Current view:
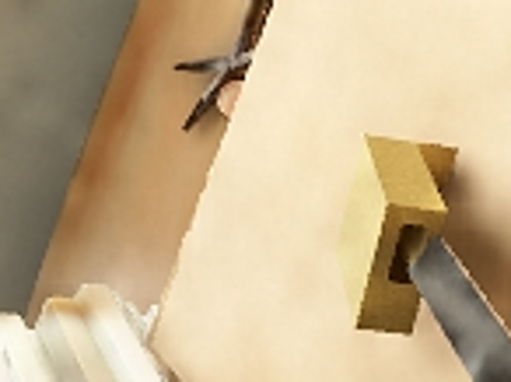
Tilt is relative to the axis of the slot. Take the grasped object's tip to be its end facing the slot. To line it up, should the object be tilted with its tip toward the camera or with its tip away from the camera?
Tilt it 5° with its tip toward the camera.
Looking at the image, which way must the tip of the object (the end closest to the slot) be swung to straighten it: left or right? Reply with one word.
right
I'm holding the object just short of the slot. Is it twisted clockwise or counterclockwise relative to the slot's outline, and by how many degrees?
Clockwise, 25 degrees.
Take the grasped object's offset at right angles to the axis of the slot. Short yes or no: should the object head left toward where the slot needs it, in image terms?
Yes
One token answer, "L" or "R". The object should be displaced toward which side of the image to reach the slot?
L
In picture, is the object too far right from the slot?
Yes
